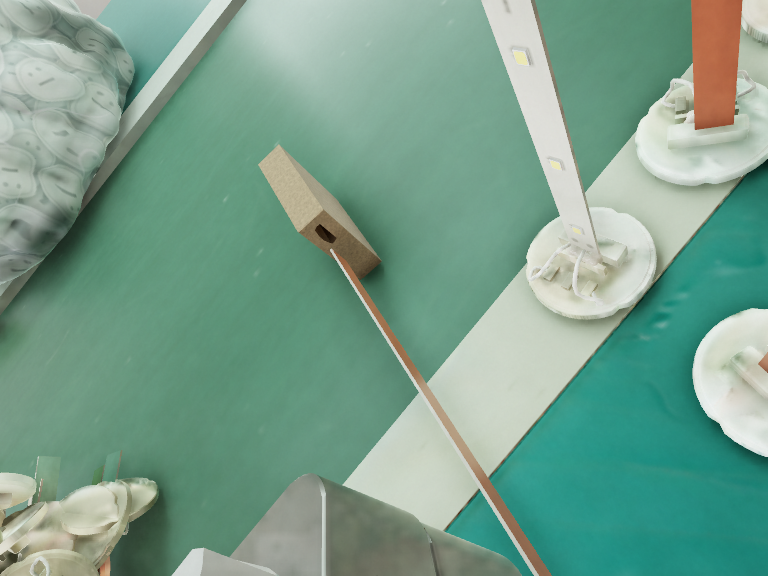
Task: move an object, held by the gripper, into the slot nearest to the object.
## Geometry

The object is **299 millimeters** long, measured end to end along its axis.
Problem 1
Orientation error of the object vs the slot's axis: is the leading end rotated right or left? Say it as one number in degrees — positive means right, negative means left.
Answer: 1
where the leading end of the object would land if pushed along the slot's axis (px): (328, 239)
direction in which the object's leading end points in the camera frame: [-0.41, -0.62, 0.67]
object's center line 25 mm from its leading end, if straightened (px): (364, 296)
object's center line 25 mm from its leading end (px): (361, 294)
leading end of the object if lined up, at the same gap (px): (335, 250)
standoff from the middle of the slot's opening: 10.5 mm
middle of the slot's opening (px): (325, 234)
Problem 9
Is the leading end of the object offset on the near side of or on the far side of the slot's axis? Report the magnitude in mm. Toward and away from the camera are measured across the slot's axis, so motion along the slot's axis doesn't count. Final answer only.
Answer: far side, 3.1 mm
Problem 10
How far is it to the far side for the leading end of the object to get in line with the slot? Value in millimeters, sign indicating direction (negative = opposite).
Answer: -3.1
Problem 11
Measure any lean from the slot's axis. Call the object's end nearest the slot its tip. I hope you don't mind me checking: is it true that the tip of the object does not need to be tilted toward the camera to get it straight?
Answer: No
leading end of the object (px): (338, 255)
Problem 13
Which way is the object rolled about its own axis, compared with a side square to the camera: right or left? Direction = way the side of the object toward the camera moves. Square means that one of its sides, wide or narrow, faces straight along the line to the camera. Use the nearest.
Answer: left
